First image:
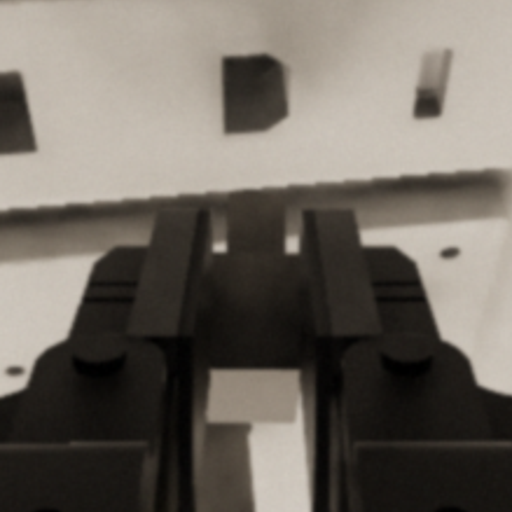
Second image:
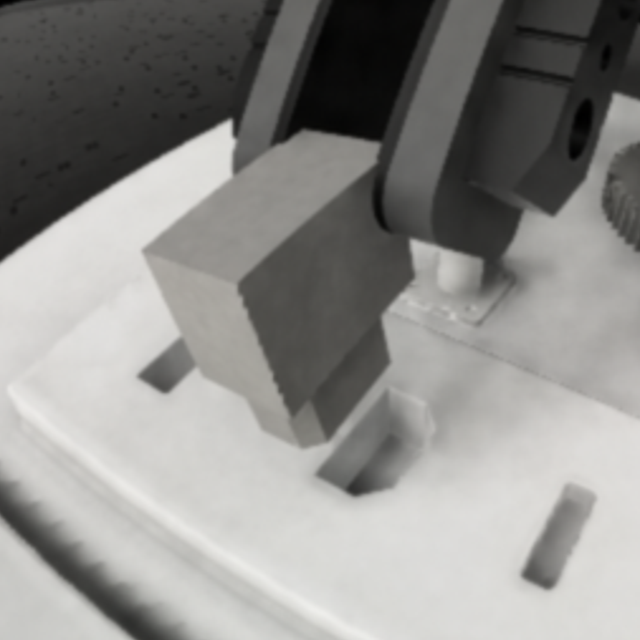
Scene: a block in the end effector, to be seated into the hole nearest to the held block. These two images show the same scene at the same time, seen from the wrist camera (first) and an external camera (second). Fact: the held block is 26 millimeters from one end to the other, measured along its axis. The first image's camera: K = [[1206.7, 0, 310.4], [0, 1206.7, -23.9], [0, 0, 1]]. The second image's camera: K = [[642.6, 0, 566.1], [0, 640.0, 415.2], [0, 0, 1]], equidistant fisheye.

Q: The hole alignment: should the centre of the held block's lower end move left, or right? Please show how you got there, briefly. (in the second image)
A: Leading end at (331, 389), hole at (383, 443)
Gap along the axis ≈ 16.7 mm
Pushed straight in, it lands at (342, 475)
Its miss has a component of 43.1 px left
Scale that way ≈ 7.35 px/mm
Offset = 43.1 / 7.35 = 5.9 mm
Answer: Right
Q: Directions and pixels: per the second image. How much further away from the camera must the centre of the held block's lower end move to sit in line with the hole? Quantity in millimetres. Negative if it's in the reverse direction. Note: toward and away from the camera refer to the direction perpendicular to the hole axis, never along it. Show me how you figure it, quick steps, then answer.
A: The second image: leading end at (331, 389), hole at (383, 443)
The first image: leading end at (256, 218), hole at (256, 95)
Let g be the gap along the axis, d the offset away from the second image's camera, and s the offset to the right in the second image
s ≈ -5.9 mm
In the second image it looks 6.3 mm out along the axis: 0.62 g + 0.78 d + 0.04 s = 6.3
In the first image it looks 17.7 mm out along the axis: 0.79 g - 0.52 d - 0.34 s = 17.7
Solving: g = 16.7 mm, d = -4.9 mm
Answer: 4.9
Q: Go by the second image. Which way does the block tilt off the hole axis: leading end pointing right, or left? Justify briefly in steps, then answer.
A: Leading end at (331, 389)
20 mm back along its center line: (286, 246)
If it were straight, that would be at (319, 239)
The difference has a component of 32.7 px left
At about 10.81 px/mm, that's 32.7 / 10.81 = 3.0 mm
Its rear end leans asin(3.0 / 20) = 9° that way, so its leading end points right
Answer: Right
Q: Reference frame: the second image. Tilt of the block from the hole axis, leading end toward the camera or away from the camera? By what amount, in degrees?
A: Away, 1°
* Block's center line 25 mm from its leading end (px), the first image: (253, 391)
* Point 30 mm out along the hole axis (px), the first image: (277, 272)
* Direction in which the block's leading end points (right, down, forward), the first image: [-0.01, -0.79, 0.61]
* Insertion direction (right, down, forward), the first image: [-0.12, -0.72, 0.69]
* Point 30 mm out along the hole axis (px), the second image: (379, 263)
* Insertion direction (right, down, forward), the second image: [-0.19, 0.65, 0.73]
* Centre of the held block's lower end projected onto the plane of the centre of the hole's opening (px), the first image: (246, 126)
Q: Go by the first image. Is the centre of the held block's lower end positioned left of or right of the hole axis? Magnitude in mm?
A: Left, 2.2 mm
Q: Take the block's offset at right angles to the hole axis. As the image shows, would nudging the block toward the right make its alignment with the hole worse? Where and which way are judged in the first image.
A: No
